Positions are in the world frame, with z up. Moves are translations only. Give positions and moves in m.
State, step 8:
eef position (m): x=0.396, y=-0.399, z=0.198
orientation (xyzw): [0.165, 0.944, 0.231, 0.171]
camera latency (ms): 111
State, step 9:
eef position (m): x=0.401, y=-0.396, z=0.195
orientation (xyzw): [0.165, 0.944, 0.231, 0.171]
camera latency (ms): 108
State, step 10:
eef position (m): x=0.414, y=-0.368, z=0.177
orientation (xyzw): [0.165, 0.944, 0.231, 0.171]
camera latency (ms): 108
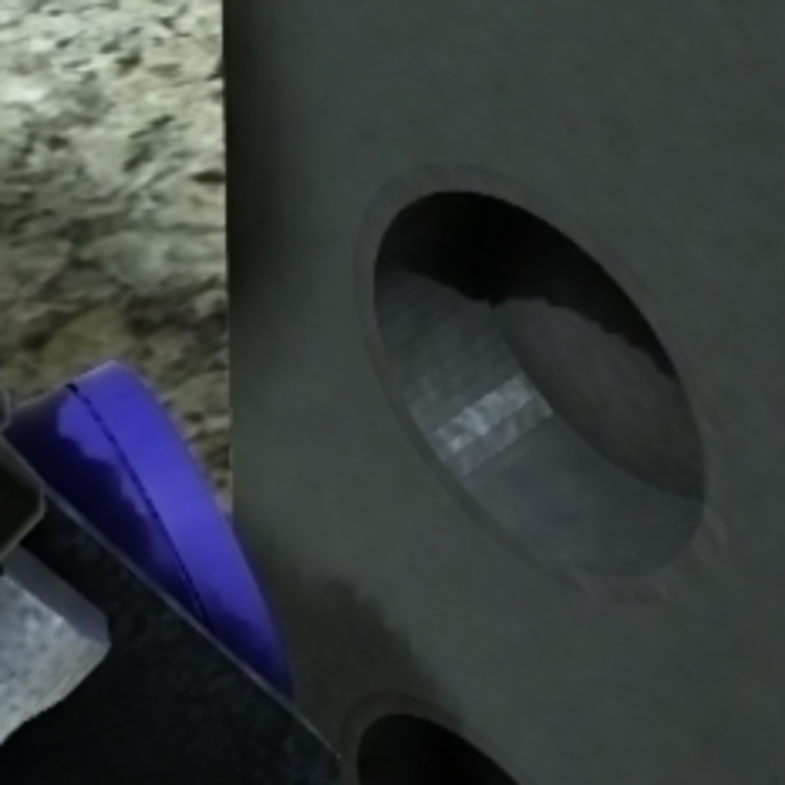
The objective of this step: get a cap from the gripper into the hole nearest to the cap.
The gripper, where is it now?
x=0.414, y=-0.368, z=0.177
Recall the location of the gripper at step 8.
x=0.396, y=-0.399, z=0.198
